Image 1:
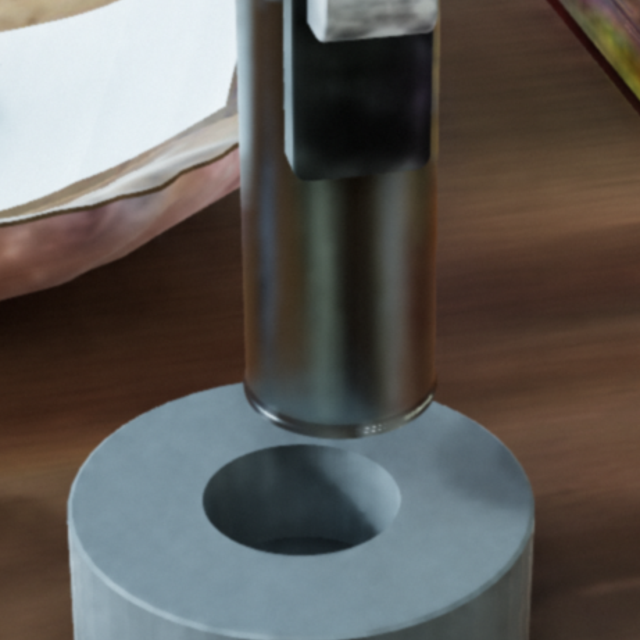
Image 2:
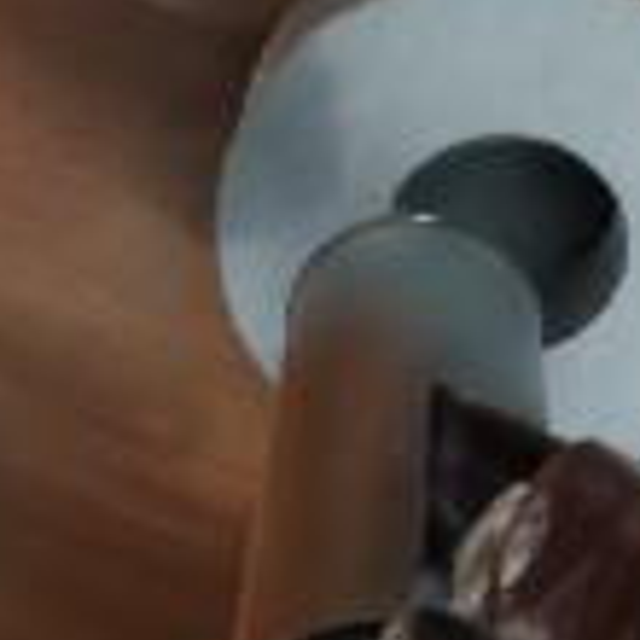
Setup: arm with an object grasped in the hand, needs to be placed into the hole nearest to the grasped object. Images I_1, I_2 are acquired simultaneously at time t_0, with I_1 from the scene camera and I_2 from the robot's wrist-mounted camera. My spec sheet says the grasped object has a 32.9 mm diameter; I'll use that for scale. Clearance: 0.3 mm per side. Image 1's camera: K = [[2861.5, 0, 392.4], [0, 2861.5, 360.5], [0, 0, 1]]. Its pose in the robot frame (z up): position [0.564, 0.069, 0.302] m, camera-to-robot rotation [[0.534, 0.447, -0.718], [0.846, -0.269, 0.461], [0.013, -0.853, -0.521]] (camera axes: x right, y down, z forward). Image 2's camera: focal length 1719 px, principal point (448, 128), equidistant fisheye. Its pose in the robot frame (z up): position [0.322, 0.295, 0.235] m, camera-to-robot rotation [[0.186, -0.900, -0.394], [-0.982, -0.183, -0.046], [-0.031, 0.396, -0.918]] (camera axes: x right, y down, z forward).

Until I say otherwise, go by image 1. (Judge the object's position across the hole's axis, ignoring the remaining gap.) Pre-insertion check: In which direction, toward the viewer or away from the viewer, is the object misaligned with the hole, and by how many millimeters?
Away from the viewer, 10 mm
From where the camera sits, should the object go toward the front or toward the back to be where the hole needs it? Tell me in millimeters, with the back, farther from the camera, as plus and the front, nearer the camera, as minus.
-10 mm
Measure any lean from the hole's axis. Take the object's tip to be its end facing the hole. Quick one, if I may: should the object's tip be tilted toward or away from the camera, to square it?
Toward
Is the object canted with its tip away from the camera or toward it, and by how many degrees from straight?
Tip away from the camera, 2°
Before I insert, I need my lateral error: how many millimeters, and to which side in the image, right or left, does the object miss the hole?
7 mm, right
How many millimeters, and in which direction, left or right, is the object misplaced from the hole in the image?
7 mm, right
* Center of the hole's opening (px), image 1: (301, 498)
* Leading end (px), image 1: (340, 385)
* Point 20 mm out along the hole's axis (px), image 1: (301, 398)
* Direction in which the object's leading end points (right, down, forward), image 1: [0.00, 0.83, 0.55]
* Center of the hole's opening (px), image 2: (504, 248)
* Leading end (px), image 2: (414, 327)
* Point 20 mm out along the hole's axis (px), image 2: (504, 322)
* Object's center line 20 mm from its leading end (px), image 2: (411, 409)
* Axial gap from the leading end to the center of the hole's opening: 17 mm
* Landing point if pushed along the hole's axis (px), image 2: (420, 266)
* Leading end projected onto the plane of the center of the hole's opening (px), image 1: (340, 466)
